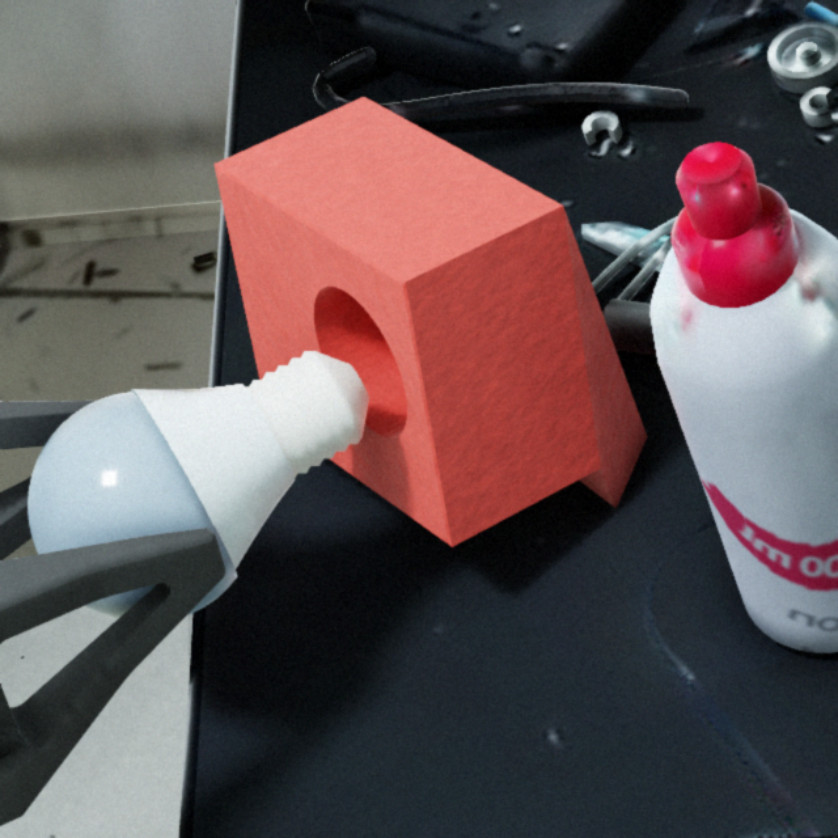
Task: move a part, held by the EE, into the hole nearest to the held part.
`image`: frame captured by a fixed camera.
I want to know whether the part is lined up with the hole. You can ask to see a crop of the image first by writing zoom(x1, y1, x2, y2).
zoom(70, 90, 580, 600)
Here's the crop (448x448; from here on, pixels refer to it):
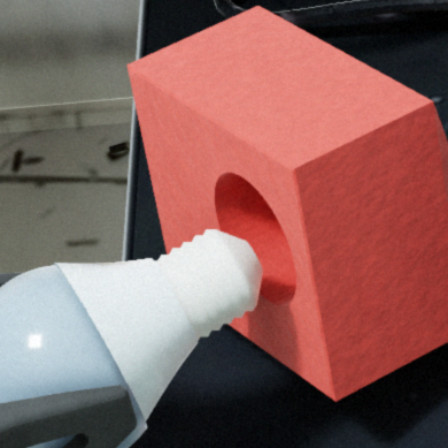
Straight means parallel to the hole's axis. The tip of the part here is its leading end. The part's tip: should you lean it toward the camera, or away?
away
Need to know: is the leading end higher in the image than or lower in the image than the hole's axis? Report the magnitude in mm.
lower, 4 mm
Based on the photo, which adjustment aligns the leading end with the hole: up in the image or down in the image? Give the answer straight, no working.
up
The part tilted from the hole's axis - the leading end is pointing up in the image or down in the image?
up
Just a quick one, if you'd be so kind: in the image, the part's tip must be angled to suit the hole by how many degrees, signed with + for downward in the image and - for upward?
+3°
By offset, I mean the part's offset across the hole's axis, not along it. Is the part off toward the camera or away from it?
toward
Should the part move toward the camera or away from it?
away
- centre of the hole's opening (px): (254,239)
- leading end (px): (254,256)
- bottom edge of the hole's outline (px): (286,304)
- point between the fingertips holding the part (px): (95,347)
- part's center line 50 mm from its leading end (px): (96,345)
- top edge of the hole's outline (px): (222,173)
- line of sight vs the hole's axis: 66°
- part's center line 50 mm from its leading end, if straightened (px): (101,332)
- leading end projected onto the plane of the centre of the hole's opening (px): (266,249)
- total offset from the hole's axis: 6 mm
